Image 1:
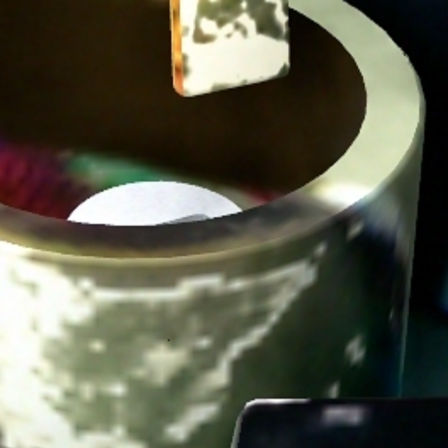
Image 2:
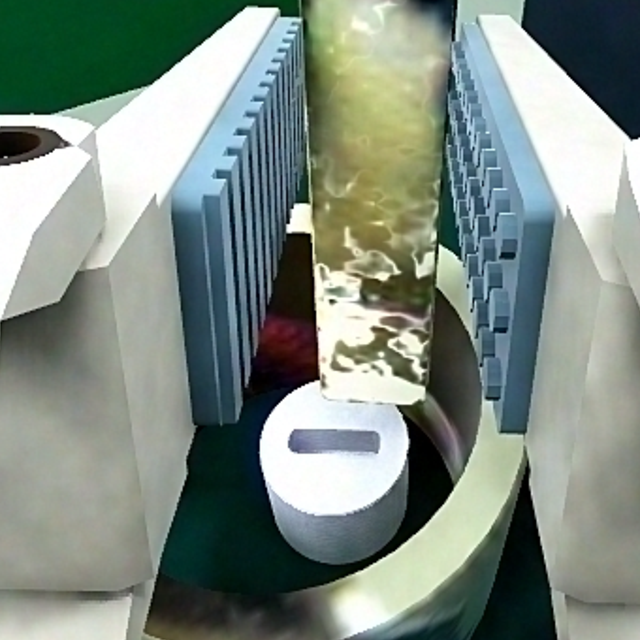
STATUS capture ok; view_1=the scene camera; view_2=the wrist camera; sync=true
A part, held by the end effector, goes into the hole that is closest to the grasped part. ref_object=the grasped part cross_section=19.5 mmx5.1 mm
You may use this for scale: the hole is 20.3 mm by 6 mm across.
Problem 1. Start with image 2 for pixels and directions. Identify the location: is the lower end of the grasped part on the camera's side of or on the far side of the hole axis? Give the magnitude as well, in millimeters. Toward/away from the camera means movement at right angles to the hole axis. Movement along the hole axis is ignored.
7.9 mm to the camera's side

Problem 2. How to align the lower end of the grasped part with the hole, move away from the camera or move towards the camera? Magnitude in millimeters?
7.9 mm away

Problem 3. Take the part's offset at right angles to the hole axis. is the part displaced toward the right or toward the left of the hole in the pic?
toward the right

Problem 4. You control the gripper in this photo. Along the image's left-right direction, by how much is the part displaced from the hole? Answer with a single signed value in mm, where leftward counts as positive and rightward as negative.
-8.5 mm

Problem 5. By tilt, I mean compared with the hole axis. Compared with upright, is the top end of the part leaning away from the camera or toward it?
away

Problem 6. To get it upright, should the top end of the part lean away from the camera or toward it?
toward

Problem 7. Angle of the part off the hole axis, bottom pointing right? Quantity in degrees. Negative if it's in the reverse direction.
-2

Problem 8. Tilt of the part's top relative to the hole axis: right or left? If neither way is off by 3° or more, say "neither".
neither

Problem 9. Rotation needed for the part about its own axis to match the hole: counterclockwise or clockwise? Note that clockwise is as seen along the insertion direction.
counterclockwise

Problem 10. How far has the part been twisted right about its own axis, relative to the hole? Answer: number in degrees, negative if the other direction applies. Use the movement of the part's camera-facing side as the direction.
-2

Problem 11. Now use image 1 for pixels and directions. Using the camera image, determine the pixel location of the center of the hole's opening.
(158, 234)

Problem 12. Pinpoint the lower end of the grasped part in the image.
(231, 85)

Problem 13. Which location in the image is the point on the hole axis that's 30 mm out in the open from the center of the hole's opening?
(160, 83)

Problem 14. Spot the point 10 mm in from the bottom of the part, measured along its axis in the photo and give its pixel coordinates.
(230, 27)

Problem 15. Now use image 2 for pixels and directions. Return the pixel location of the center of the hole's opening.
(334, 441)

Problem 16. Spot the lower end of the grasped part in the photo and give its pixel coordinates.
(374, 396)

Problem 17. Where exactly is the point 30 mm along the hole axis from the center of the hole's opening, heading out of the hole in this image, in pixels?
(326, 367)

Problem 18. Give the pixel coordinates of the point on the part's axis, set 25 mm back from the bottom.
(375, 299)

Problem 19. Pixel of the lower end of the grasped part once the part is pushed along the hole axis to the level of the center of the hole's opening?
(376, 472)

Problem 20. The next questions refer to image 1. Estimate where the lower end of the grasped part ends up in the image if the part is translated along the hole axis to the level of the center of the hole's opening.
(226, 243)

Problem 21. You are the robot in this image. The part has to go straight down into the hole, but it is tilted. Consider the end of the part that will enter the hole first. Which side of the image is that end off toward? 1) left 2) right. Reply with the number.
2

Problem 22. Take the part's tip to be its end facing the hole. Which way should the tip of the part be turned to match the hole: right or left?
Left
